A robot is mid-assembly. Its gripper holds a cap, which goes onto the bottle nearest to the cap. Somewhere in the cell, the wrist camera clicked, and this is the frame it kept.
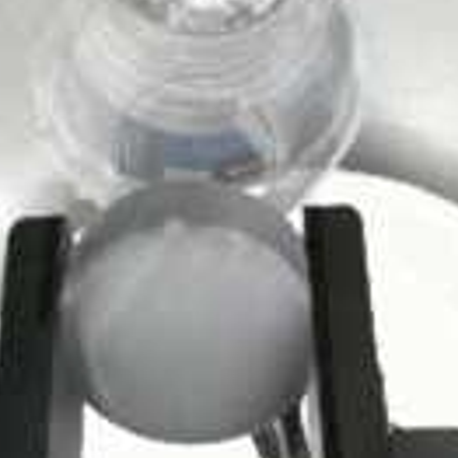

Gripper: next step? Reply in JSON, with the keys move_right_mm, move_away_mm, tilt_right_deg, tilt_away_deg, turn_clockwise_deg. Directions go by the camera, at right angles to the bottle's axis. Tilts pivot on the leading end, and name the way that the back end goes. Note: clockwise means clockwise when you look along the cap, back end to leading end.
{"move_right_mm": 0.0, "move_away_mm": -1.5, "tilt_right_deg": 1, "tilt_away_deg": -1, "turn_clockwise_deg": 0}

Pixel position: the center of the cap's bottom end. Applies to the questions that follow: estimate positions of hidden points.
x=191, y=288

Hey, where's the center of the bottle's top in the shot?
x=195, y=186

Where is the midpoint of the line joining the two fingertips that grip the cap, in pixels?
x=190, y=255

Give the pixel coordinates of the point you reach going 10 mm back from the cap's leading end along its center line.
x=188, y=335

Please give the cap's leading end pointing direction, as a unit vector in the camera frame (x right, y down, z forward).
[0.05, -0.42, 0.91]

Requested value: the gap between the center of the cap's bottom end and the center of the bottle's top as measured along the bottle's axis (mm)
26

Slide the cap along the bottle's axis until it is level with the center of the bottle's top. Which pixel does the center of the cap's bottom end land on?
x=194, y=196

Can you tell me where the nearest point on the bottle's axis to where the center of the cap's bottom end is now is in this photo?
x=191, y=277
